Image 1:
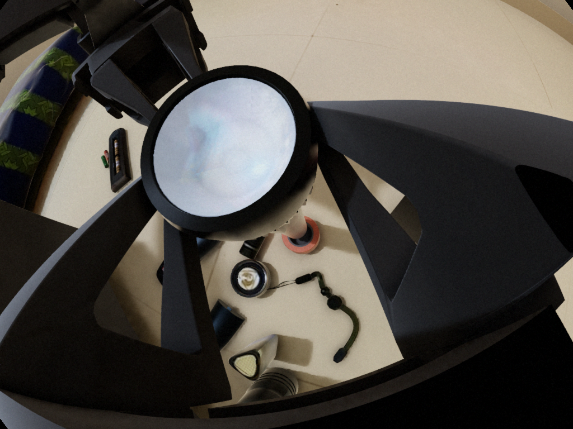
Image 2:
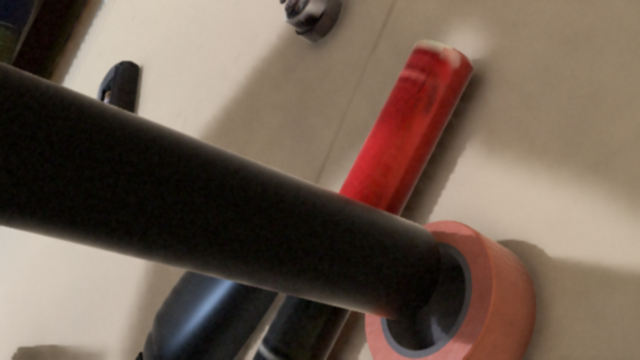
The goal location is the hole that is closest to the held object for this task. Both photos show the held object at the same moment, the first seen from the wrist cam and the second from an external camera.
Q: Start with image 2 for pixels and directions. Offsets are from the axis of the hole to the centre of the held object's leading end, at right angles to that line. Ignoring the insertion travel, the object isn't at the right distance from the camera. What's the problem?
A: It's too far from the camera.
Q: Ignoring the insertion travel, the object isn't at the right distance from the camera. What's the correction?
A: Bring it closer to the camera.
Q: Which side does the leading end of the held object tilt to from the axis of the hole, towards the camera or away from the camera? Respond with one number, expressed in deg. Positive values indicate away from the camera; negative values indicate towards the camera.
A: 6.7
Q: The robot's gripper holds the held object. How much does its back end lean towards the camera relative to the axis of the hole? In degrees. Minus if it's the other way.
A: 6.7
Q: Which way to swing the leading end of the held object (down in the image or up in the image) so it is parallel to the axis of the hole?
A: Down
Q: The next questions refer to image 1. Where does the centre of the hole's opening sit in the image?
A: [300, 233]
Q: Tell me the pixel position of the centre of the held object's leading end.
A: [295, 227]
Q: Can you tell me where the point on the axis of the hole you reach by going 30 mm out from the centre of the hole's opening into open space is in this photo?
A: [296, 228]
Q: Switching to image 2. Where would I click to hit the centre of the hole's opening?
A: [423, 298]
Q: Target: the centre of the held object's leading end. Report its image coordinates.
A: [402, 270]
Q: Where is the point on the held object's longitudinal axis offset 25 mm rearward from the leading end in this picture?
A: [339, 250]
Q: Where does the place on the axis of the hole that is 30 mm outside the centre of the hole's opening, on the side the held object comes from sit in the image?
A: [343, 260]
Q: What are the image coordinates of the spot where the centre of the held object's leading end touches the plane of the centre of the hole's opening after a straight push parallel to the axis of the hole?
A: [414, 276]
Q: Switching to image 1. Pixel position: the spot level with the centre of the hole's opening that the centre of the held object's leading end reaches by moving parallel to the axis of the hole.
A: [296, 228]
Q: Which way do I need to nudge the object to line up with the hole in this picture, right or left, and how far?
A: Right, 4.8 mm
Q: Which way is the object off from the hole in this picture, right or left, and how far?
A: Left, 4.8 mm
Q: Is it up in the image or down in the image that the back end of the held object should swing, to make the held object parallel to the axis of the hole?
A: Up
